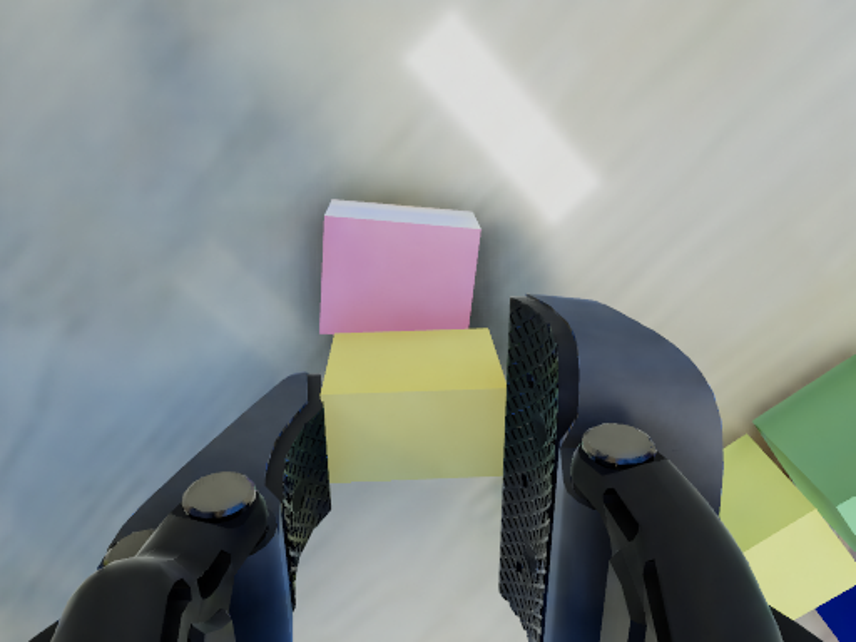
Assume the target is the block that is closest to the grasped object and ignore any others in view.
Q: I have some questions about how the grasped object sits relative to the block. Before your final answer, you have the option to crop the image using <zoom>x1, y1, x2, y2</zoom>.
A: <zoom>200, 170, 620, 590</zoom>
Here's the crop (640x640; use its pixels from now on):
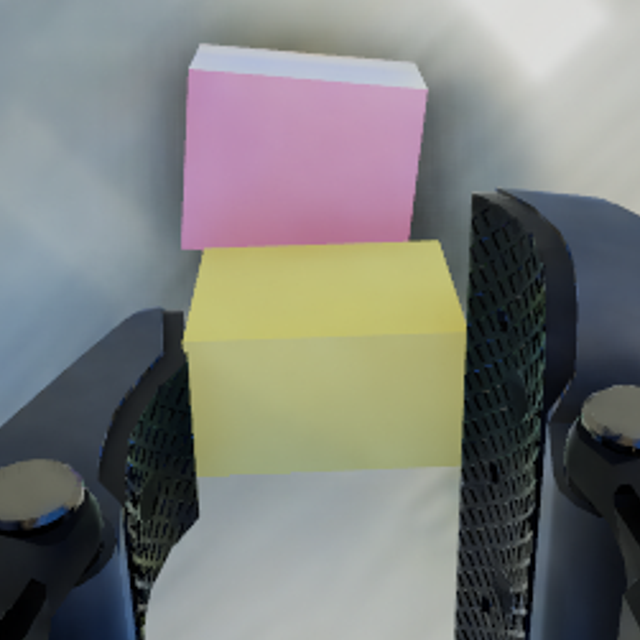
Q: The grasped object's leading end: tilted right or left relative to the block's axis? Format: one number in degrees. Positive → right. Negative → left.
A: 0.1
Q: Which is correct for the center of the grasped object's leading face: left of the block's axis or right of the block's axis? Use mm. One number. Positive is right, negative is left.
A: 2.6
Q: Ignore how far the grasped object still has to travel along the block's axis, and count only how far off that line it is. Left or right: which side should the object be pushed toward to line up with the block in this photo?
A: left
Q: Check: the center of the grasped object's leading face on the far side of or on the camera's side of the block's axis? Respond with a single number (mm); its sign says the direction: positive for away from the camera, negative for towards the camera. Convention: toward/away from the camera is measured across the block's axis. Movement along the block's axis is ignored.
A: 17.8
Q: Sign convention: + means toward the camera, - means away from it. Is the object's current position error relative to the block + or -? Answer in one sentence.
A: The error is -.
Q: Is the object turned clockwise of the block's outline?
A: No.
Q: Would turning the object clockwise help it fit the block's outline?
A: Yes.
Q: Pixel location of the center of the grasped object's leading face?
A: (324, 303)
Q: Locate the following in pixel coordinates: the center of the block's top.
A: (301, 170)
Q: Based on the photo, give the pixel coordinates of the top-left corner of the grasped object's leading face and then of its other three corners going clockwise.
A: (204, 248), (438, 240), (437, 355), (213, 364)
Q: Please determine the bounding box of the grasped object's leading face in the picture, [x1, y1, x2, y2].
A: [204, 240, 438, 364]
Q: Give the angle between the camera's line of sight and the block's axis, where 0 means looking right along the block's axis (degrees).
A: 18.0 deg
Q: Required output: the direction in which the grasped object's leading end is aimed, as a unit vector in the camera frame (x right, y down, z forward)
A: [-0.03, -0.36, 0.93]
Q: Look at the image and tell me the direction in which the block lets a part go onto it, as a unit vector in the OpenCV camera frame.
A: [-0.04, -0.36, 0.93]
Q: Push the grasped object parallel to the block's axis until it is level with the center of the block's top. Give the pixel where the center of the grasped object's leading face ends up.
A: (323, 298)
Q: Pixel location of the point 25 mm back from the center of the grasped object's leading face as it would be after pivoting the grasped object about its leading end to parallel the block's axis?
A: (327, 401)
